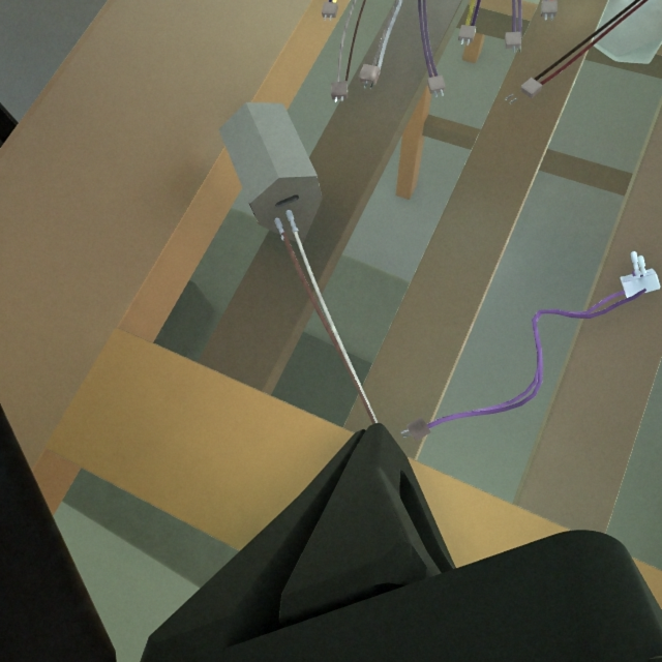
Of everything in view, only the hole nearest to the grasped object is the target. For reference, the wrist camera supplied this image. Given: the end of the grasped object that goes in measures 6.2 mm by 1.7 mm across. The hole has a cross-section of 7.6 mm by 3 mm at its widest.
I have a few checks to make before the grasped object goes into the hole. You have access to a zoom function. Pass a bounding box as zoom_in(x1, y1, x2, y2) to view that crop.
zoom_in(220, 170, 370, 320)
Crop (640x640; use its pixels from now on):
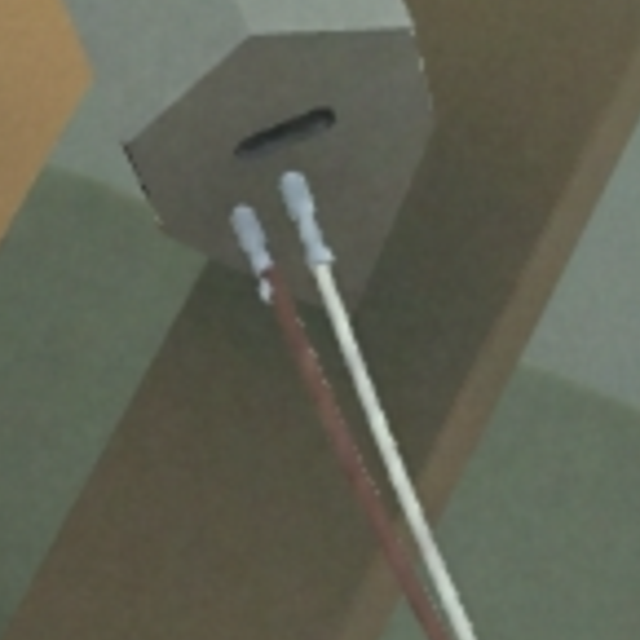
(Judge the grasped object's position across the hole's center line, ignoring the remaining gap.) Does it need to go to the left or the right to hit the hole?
right
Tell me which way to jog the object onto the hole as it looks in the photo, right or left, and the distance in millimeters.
Right, 3.0 millimeters
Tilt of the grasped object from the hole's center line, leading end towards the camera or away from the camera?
Towards
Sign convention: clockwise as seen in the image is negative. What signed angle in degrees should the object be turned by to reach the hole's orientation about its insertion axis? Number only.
-31
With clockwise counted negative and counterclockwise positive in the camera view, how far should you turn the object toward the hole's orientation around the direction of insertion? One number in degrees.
-31°
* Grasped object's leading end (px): x=263, y=190
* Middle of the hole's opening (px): x=285, y=134
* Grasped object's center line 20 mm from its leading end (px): x=366, y=435
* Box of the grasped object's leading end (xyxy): [229, 165, 297, 216]
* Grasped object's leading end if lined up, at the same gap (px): x=302, y=174
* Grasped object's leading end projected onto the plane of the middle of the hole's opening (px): x=246, y=151
